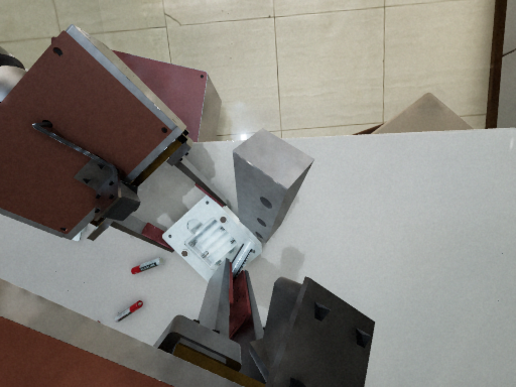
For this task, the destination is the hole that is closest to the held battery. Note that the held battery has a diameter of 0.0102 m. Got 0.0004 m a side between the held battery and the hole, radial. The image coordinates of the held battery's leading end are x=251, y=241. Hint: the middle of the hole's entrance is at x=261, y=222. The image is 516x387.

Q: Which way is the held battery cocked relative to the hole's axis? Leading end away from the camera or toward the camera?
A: toward
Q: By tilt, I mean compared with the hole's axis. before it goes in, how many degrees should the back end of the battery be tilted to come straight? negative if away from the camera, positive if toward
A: +9°
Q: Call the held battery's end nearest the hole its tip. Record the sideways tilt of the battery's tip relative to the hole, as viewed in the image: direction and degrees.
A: Left, 10°
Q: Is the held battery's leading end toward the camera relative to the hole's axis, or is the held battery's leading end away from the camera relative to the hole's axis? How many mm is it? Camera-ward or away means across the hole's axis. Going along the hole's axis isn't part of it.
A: Hard to tell from this view: probably between 7.0 mm toward and 6.0 mm away. I'd look again from closer, or from another side.
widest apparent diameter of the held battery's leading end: 12 px
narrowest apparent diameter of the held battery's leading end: 1 px
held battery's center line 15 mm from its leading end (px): x=241, y=257
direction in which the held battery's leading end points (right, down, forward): [0.52, -0.80, 0.31]
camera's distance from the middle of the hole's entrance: 15.4 cm
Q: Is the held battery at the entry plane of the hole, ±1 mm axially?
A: no
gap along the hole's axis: 20.0 mm
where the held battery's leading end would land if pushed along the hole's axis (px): x=265, y=224
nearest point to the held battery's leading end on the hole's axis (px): x=246, y=238
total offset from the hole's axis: 5.9 mm
